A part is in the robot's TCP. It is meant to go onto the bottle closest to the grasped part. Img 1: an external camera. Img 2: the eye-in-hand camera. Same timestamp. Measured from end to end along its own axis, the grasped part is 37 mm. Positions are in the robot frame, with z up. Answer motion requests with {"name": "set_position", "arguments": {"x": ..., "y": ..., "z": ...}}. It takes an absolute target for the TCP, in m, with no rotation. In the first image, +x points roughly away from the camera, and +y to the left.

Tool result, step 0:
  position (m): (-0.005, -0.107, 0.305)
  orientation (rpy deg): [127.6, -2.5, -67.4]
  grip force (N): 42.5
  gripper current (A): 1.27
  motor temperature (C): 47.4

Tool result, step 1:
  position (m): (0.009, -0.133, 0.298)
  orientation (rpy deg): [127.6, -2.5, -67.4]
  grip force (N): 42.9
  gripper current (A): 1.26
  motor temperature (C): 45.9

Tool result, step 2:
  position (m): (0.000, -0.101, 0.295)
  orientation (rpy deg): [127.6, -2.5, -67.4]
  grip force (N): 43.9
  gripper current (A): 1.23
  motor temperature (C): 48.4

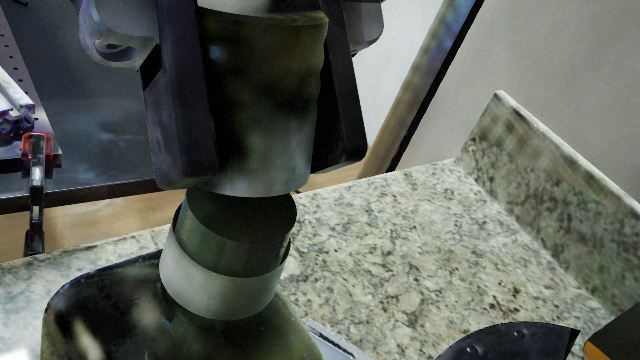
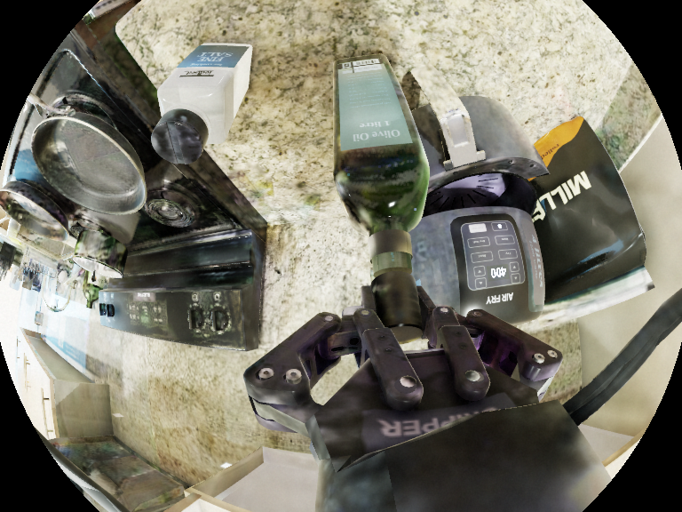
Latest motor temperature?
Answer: 48.4 C
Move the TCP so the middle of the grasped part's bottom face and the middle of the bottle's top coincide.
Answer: {"name": "set_position", "arguments": {"x": -0.002, "y": -0.103, "z": 0.286}}
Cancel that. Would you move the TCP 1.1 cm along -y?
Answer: {"name": "set_position", "arguments": {"x": 0.000, "y": -0.112, "z": 0.295}}
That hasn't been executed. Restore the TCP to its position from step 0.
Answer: {"name": "set_position", "arguments": {"x": -0.005, "y": -0.107, "z": 0.305}}
